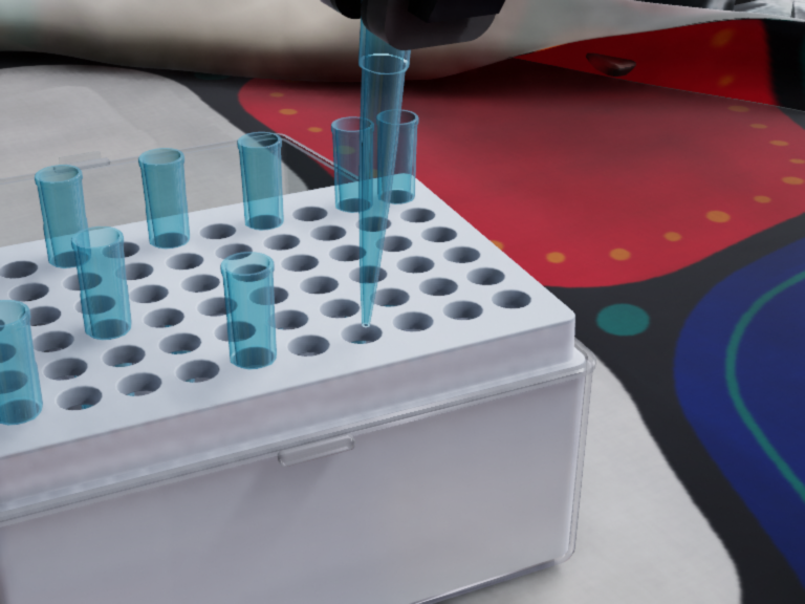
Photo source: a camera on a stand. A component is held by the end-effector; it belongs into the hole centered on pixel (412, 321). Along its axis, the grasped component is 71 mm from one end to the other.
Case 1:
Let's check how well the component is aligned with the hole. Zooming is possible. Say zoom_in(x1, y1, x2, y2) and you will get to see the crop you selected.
zoom_in(220, 180, 470, 430)
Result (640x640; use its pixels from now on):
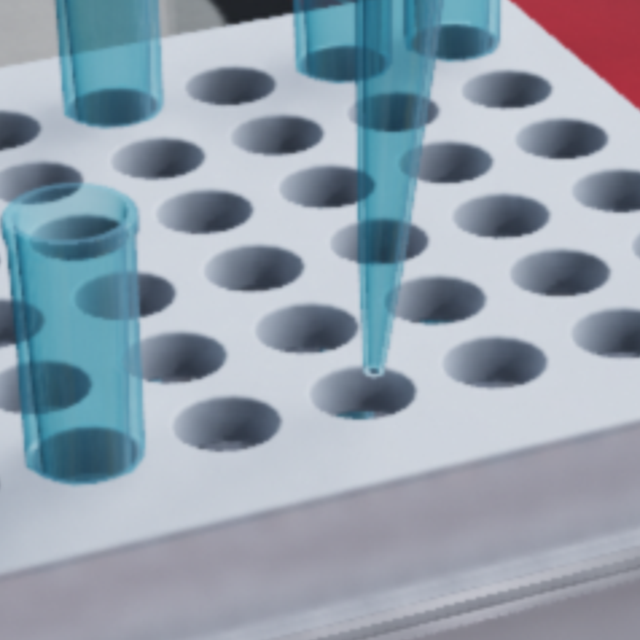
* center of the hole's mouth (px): (493, 361)
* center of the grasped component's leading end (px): (373, 371)
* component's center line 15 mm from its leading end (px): (385, 194)
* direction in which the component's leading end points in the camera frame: [-0.07, 0.83, 0.55]
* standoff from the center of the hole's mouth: 0.002 m
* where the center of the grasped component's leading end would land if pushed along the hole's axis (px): (374, 390)
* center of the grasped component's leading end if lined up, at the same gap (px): (493, 342)
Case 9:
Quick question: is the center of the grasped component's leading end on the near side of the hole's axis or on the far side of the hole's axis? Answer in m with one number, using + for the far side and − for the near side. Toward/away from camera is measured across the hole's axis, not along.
-0.004
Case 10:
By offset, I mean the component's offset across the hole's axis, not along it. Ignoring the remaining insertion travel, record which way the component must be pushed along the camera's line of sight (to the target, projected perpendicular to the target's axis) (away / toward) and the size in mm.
Away, 4 mm
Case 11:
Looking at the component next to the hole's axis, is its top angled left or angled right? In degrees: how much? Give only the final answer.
4° right
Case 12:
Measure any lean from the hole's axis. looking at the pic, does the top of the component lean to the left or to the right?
right
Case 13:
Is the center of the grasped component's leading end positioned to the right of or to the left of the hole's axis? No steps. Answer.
left
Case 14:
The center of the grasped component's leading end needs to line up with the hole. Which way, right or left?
right
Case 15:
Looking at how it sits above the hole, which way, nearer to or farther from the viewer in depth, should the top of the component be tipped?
Away from the viewer
